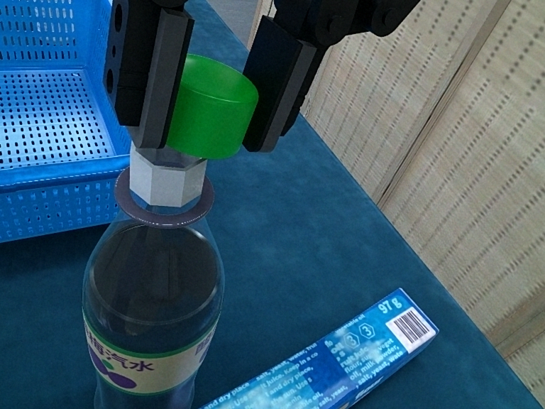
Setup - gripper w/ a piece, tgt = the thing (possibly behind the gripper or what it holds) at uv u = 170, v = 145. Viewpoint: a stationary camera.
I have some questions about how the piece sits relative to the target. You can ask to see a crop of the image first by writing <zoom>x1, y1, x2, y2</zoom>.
<zoom>110, 40, 290, 220</zoom>
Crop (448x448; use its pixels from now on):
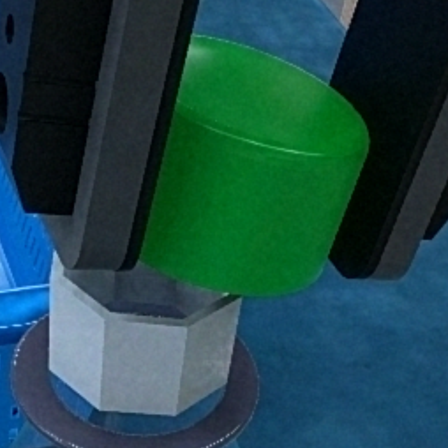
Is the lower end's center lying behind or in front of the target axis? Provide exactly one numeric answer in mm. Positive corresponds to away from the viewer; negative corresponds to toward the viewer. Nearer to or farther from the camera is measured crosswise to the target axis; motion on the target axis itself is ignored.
2.3
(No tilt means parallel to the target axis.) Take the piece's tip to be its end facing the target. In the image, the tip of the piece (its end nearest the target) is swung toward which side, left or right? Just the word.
left
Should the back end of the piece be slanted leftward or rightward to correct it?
It should be slanted leftward.
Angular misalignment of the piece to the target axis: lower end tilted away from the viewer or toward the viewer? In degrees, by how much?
toward, 8°
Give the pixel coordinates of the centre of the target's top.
(149, 262)
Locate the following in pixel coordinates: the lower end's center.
(210, 225)
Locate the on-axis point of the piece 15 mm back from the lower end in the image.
(243, 119)
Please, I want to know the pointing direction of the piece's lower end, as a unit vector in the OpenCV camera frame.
[-0.36, 0.75, 0.55]
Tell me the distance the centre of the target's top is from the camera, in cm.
13.9 cm
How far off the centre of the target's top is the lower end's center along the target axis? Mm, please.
5.6 mm
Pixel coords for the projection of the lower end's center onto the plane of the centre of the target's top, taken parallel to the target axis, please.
(205, 259)
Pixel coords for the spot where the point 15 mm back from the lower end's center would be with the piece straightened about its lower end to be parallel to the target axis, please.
(225, 123)
